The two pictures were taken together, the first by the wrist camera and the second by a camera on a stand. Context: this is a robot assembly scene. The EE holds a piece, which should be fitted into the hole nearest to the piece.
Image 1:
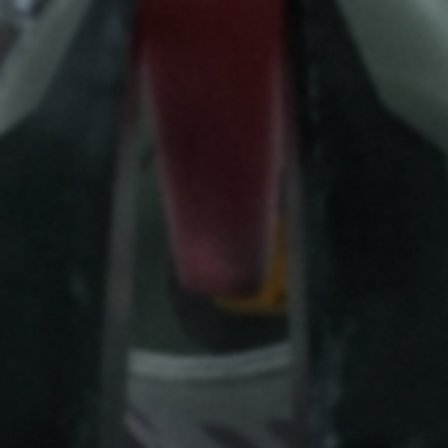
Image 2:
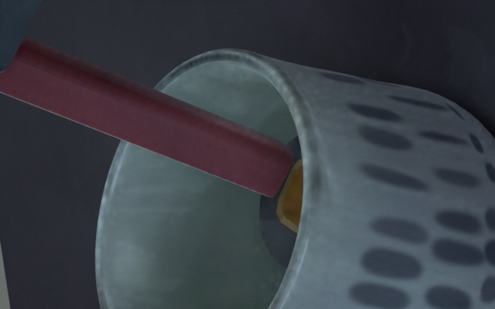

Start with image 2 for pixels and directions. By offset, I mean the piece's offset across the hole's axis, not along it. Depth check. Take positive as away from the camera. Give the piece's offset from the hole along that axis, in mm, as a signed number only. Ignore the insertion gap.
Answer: -4

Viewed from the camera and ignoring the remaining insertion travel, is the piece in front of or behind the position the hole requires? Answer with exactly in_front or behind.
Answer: in_front

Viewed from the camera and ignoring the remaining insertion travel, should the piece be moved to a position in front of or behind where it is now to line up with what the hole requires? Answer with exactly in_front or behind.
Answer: behind

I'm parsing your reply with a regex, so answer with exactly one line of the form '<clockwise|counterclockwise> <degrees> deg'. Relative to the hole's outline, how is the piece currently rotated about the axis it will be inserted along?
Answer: clockwise 6.8 deg

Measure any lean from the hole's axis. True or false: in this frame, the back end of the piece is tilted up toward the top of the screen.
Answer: True

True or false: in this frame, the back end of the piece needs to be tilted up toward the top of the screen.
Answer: False

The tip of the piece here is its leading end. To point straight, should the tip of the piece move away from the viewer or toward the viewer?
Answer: away

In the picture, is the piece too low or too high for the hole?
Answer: It's too high in the picture.
